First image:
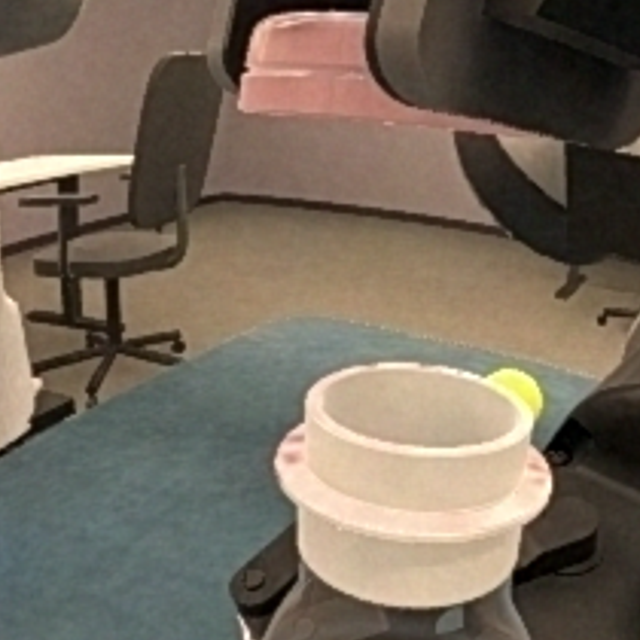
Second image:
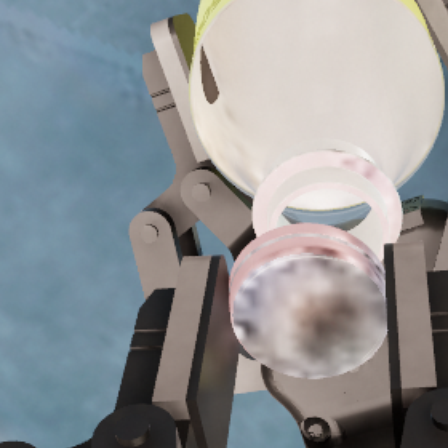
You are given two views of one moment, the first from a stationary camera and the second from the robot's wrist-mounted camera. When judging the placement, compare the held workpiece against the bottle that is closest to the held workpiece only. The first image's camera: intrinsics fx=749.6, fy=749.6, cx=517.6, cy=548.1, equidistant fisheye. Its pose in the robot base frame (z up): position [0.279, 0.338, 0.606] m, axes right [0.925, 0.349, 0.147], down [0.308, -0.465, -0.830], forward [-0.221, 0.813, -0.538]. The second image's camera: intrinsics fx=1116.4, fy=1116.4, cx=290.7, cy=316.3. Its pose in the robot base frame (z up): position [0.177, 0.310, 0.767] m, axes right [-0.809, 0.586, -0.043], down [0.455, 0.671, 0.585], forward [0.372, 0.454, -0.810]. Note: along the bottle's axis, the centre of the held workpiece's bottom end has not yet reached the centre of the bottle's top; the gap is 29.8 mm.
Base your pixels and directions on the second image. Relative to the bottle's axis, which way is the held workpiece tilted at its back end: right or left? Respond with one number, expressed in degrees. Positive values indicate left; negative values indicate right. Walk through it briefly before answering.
Leading end at [308, 290]
10 mm back along its center line: [306, 324]
If it were straight, that would be at [307, 324]
The difference has a component of 0.9 px left
At about 5.9 px/mm, that's 0.9 / 5.9 = 0.2 mm
Its back end leans asin(0.2 / 10) = 1° that way, so its leading end points right
Answer: 1
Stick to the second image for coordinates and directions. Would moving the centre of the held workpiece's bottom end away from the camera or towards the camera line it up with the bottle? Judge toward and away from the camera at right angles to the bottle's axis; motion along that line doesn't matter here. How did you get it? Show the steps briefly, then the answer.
The second image: leading end at [308, 290], bottle at [328, 236]
The first image: leading end at [400, 118], bottle at [420, 401]
Let g be the gap along the axis, d the offset away from the second image's camera, and s the offset to the right in the second image
s ≈ -3.3 mm
In the second image it looks 9.6 mm out along the axis: 0.53 g + 0.85 d + 0.01 s = 9.6
In the first image it looks 25.2 mm out along the axis: 0.92 g + 0.18 d + 0.34 s = 25.2
Solving: g = 30.1 mm, d = -7.4 mm
Answer: Away
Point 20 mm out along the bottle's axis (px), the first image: [440, 218]
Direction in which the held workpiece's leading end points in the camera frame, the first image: [-0.16, 0.82, 0.54]
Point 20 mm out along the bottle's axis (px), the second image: [327, 292]
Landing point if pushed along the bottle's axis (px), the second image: [313, 205]
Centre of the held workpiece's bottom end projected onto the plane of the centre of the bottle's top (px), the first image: [371, 420]
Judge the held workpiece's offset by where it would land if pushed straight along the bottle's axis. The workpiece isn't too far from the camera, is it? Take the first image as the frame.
No, it isn't.
